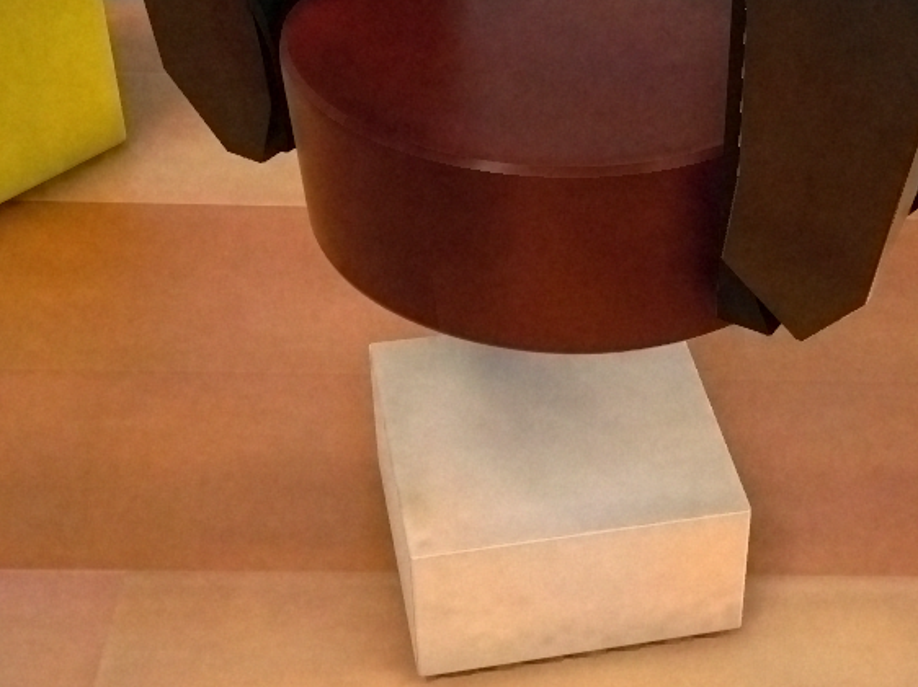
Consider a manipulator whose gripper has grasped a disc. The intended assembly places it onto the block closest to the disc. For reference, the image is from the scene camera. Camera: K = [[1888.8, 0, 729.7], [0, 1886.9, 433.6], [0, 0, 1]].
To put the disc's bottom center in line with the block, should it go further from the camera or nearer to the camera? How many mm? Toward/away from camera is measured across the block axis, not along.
4.5 mm further
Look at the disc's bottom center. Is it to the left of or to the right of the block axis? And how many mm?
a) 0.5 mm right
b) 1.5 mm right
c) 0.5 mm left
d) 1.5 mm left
b
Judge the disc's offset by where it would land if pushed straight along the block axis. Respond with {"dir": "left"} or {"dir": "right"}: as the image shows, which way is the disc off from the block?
{"dir": "right"}
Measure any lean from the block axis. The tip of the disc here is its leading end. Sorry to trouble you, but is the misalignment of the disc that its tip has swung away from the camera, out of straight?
No
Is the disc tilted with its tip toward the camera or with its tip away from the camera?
It's tilted 2° with its tip toward the camera.
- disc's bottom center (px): (569, 211)
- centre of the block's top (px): (552, 422)
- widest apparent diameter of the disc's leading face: 513 px
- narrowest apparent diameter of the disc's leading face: 273 px
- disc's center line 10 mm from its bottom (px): (571, 99)
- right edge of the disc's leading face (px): (821, 216)
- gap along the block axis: 25.7 mm
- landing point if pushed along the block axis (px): (568, 455)
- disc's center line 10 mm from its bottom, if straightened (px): (569, 101)
